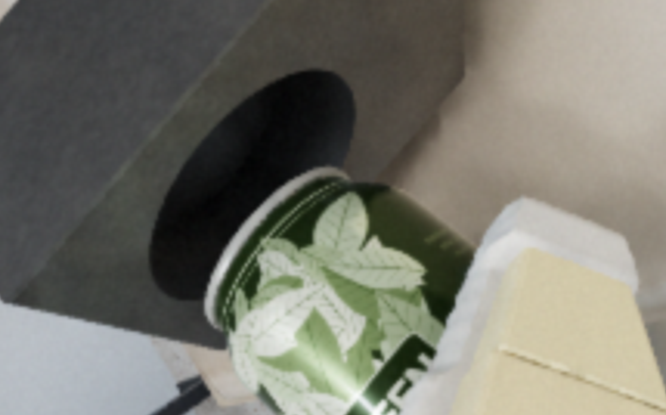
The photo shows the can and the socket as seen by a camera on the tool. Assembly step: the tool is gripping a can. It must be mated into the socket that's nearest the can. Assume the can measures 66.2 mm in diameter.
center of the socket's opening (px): (261, 196)
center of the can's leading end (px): (279, 249)
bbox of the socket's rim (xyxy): [149, 69, 355, 300]
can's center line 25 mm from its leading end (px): (346, 307)
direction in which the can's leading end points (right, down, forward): [-0.74, -0.64, 0.23]
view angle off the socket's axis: 62.9 deg
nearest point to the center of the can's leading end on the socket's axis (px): (281, 213)
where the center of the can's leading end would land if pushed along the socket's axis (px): (261, 234)
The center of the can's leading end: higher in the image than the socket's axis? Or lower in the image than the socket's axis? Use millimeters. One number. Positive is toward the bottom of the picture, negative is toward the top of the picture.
7.6
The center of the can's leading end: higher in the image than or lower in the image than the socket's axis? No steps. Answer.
lower
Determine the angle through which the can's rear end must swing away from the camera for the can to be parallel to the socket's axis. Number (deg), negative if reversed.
-0.4
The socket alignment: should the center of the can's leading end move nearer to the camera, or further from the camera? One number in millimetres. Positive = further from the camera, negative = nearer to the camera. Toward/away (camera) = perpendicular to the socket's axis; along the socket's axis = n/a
-14.5
